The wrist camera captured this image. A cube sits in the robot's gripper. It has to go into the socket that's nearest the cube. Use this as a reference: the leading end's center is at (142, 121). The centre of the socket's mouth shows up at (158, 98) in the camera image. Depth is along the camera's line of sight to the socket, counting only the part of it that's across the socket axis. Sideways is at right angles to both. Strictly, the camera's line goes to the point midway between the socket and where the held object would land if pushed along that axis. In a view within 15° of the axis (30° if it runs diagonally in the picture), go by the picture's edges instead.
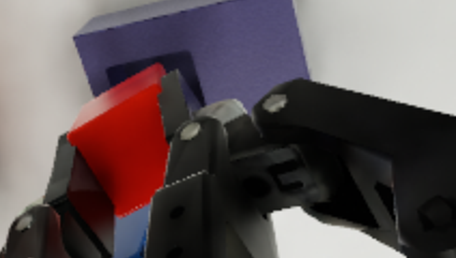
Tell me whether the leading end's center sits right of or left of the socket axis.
left
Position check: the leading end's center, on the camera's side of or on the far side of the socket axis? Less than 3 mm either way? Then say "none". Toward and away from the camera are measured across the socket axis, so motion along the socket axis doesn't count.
none
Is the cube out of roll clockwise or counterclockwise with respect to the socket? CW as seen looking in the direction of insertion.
counterclockwise
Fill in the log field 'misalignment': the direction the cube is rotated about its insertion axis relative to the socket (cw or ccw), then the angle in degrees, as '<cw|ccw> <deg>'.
ccw 14.9
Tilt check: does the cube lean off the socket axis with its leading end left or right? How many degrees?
left, 5.2°
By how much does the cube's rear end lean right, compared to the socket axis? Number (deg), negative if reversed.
+5.2
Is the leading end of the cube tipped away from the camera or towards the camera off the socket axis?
away
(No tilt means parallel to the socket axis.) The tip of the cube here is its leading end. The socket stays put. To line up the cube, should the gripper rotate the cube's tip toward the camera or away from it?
Rotate the tip 13.4° toward the camera.
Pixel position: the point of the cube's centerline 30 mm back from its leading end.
(136, 155)
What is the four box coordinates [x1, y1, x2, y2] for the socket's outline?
[104, 49, 213, 144]
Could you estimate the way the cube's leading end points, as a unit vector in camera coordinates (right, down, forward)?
[0.04, -0.19, 0.98]
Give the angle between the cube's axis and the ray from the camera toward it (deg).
18.0°
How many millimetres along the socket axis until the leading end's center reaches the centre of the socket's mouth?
17 mm
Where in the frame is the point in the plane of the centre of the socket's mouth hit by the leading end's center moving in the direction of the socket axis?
(153, 99)
